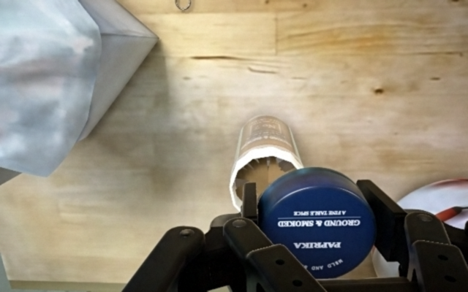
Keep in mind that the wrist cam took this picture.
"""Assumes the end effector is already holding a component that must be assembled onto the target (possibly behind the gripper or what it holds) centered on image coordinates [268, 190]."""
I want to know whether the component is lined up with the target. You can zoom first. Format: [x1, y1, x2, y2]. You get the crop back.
[200, 62, 430, 292]
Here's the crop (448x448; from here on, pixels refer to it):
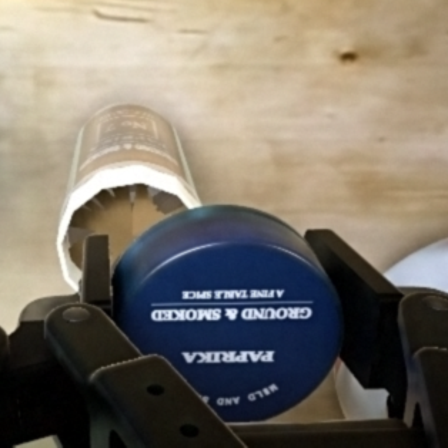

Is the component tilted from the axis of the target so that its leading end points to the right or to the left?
left

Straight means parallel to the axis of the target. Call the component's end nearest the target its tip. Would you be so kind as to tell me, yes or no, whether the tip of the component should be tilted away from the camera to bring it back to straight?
Yes

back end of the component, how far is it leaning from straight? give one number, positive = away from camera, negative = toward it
+5°

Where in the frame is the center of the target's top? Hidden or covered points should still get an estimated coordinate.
(133, 250)

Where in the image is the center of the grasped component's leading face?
(214, 300)

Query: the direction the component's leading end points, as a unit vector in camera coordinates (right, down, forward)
[0.02, -0.37, 0.93]

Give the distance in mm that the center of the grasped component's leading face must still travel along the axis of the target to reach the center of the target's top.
34.9 mm

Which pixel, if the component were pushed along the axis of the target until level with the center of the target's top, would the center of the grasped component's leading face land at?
(195, 240)

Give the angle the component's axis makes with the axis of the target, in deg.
5
